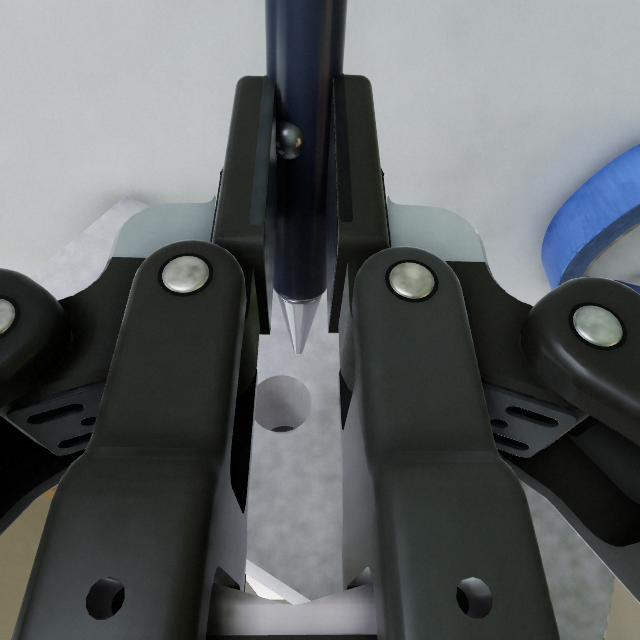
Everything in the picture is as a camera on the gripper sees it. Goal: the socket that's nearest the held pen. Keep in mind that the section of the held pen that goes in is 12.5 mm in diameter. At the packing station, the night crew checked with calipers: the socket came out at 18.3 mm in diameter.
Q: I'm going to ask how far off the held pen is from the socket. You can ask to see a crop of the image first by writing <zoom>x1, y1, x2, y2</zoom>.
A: <zoom>140, 160, 490, 510</zoom>
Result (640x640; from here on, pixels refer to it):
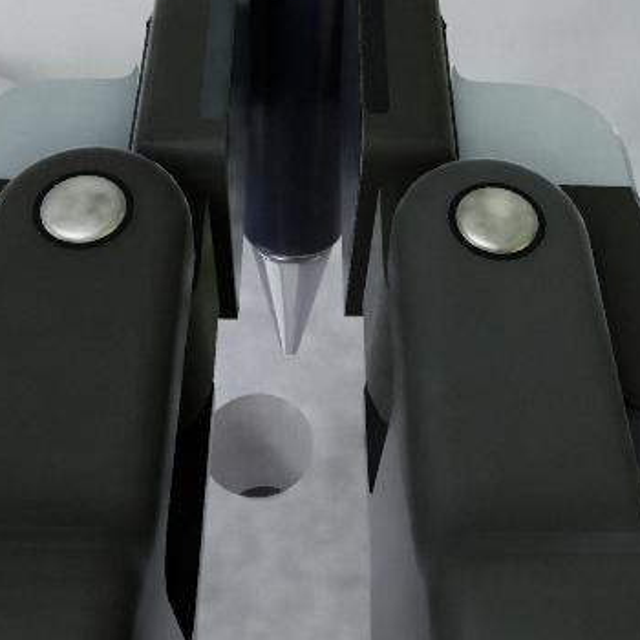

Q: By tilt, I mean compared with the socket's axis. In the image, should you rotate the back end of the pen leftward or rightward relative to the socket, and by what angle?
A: Leftward, 2°

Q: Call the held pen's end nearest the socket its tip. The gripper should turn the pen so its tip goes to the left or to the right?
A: So the tip goes to the right.

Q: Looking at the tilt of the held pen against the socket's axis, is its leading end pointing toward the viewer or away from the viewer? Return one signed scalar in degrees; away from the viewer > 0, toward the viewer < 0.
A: -16

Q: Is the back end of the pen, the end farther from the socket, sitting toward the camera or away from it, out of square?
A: Away from it

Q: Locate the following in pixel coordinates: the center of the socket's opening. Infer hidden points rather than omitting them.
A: [257, 443]

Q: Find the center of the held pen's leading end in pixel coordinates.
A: [289, 352]

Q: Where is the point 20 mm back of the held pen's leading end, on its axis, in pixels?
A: [292, 229]

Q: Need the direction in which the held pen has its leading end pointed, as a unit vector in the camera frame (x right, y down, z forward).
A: [-0.04, 0.77, 0.63]

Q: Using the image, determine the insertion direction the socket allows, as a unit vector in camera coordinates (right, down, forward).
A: [-0.04, 0.57, 0.82]

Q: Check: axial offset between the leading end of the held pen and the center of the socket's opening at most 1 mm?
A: no

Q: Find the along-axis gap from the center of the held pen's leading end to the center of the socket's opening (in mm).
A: 29.9

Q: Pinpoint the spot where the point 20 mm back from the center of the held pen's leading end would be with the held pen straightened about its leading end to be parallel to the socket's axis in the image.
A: [289, 262]

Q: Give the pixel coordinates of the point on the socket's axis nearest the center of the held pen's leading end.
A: [250, 347]

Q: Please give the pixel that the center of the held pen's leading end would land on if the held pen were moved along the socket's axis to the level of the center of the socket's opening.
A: [289, 447]
